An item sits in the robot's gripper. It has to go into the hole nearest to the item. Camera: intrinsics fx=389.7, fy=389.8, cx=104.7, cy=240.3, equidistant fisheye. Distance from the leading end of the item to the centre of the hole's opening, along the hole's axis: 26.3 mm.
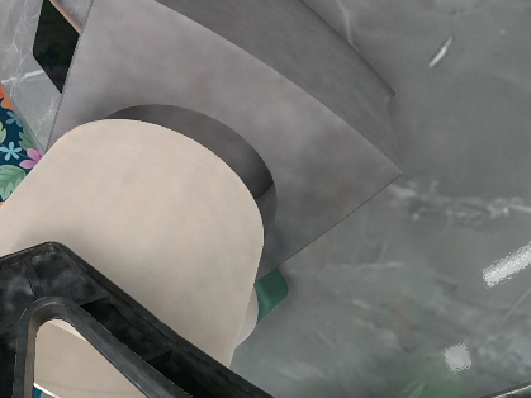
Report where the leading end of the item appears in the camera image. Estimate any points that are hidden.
(145, 221)
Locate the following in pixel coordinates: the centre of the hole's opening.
(173, 195)
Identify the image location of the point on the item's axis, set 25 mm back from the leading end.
(115, 278)
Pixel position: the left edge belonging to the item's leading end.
(43, 173)
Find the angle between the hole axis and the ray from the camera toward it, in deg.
46°
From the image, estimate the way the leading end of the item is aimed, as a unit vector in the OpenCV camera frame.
[0.43, -0.72, 0.55]
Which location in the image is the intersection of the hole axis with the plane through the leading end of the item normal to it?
(152, 244)
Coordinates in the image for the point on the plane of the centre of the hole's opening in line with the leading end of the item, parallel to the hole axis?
(168, 172)
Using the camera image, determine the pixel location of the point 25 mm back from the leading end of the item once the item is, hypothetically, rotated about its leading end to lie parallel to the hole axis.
(118, 280)
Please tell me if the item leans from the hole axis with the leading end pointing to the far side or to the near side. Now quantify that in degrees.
0°
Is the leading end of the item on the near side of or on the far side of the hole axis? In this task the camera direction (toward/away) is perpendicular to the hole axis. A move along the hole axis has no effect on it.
near side
